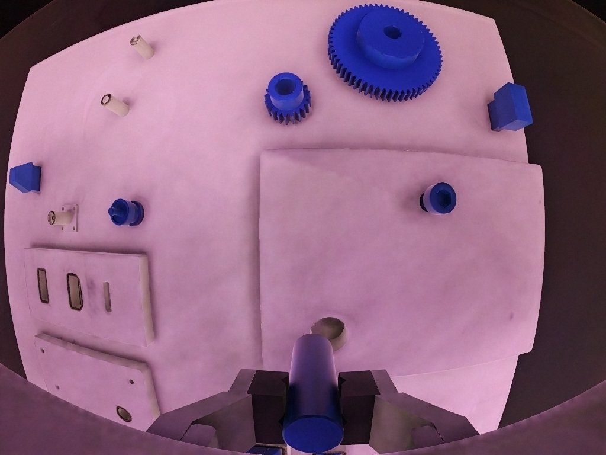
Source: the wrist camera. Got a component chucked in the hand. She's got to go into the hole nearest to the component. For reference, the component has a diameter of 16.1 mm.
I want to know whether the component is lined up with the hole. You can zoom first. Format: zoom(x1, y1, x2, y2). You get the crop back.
zoom(230, 265, 420, 455)
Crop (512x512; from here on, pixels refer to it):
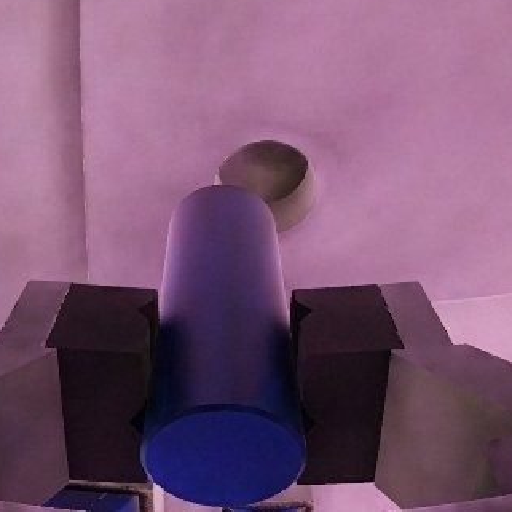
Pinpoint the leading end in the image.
(222, 229)
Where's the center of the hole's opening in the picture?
(265, 188)
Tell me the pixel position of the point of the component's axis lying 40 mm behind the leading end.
(222, 403)
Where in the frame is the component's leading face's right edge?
(275, 225)
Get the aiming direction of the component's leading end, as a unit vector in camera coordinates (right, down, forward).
[0.03, -0.08, 1.00]
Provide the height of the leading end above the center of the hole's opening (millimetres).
11 mm
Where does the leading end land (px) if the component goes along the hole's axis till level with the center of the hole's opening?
(222, 202)
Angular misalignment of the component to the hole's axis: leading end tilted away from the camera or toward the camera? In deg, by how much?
Toward, 5°
